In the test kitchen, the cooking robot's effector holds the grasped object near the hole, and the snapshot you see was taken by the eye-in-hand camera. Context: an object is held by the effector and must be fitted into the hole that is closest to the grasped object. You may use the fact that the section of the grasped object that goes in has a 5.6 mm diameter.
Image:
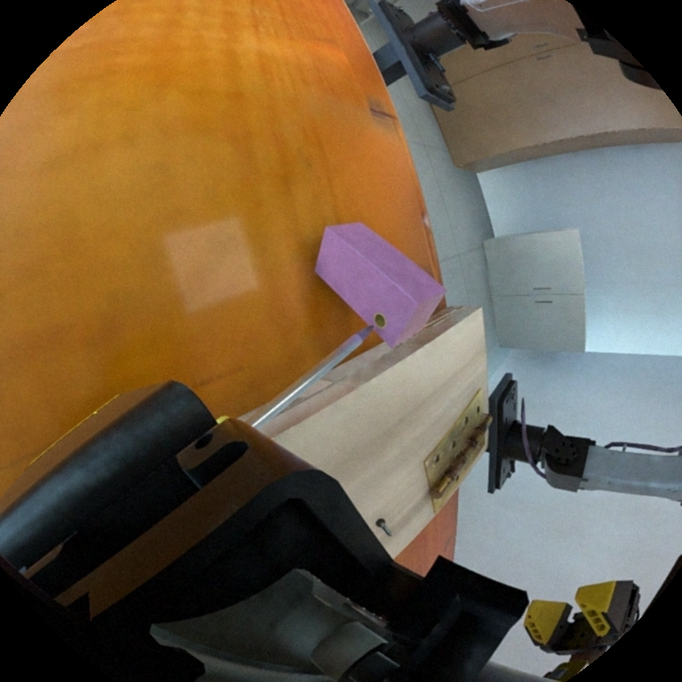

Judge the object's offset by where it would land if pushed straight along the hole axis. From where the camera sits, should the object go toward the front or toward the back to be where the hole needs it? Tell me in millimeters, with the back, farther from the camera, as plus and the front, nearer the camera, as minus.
-3 mm
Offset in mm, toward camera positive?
-3 mm
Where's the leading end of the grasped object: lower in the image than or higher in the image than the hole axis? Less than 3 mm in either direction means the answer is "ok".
ok
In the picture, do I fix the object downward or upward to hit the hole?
Fix it upward in the picture.
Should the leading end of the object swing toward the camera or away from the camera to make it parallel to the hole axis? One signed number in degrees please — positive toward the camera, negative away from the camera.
2
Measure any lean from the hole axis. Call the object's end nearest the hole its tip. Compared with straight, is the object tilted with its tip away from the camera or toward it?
It's tilted with its tip away from the camera.
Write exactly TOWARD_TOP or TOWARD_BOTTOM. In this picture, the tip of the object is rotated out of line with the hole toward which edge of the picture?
TOWARD_TOP
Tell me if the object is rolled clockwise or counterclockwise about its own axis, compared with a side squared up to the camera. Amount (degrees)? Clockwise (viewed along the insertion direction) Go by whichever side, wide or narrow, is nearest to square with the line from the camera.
Unclear from this view: probably between 4 degrees clockwise and 27 degrees counterclockwise. I'd look again from closer, or from another side.
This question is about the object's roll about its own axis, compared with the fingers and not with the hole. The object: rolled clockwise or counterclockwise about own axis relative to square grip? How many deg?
Can't tell exactly from this view: somewhere between 9 degrees counterclockwise and 40 degrees counterclockwise. I'd look again from closer, or from another side.
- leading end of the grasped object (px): (373, 326)
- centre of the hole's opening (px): (379, 320)
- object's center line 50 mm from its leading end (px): (301, 384)
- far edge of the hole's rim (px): (375, 322)
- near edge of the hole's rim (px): (384, 318)
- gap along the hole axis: 3 mm
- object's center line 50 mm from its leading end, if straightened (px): (289, 366)
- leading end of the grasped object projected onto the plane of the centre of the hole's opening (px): (376, 324)
